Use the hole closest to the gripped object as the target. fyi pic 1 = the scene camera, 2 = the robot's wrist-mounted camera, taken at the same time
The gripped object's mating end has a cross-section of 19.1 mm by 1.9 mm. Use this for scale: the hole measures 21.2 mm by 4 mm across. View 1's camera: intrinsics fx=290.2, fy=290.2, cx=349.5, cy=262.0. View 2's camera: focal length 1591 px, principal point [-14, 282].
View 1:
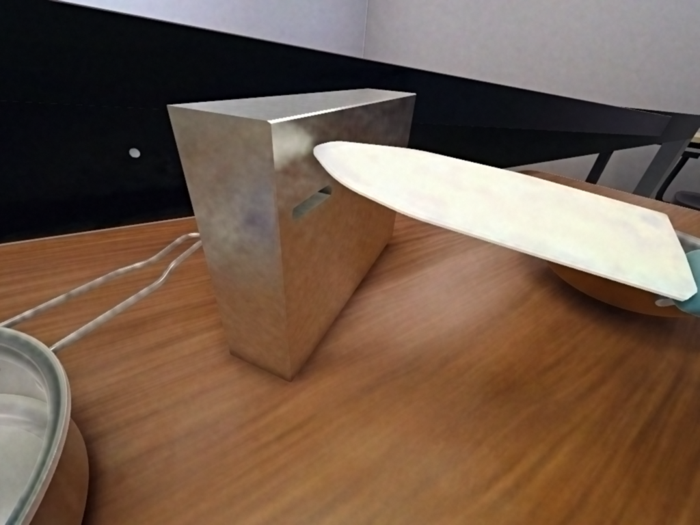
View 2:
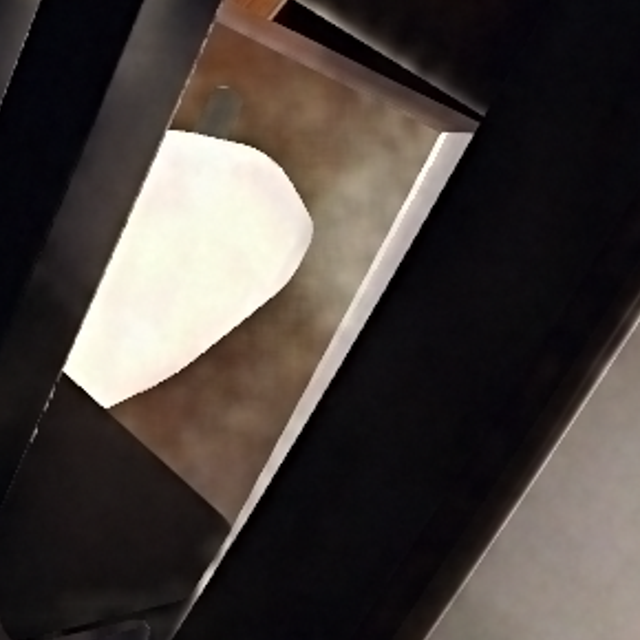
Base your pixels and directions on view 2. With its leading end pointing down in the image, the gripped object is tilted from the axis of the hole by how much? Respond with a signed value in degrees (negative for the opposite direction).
-1
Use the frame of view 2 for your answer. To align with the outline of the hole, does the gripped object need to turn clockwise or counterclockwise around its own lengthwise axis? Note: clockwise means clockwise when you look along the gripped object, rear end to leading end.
clockwise
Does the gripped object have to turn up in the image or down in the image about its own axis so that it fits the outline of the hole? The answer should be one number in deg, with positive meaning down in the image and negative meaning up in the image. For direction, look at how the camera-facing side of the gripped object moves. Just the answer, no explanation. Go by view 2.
18
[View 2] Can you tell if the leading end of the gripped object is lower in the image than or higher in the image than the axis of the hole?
lower
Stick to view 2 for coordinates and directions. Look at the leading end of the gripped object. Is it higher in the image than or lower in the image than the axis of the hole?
lower
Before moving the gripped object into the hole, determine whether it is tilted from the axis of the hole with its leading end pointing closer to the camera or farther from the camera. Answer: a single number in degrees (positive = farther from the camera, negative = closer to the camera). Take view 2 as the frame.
-12
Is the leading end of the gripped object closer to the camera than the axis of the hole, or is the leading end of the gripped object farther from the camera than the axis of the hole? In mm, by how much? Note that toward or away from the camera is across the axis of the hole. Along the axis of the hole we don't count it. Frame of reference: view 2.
13 mm closer
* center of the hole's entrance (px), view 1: [314, 201]
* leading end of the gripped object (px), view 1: [314, 148]
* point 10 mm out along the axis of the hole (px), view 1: [347, 209]
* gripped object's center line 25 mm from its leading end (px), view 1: [414, 181]
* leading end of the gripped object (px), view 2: [307, 233]
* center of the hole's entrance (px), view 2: [188, 182]
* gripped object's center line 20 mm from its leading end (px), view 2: [195, 251]
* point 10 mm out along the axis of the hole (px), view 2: [150, 183]
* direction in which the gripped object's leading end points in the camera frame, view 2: [0.66, -0.11, 0.75]
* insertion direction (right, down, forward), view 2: [0.49, -0.07, 0.87]
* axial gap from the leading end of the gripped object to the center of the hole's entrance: 1 mm
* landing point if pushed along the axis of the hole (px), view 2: [310, 232]
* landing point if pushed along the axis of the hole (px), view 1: [310, 147]
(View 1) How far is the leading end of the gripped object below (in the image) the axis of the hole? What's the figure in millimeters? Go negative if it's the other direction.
-13
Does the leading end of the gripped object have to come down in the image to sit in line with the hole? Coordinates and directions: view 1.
yes
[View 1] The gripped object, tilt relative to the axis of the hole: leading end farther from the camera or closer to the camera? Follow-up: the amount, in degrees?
11° closer
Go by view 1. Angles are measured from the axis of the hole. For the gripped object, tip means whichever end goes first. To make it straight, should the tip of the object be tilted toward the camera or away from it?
The tip should be tilted 11° away from the camera.
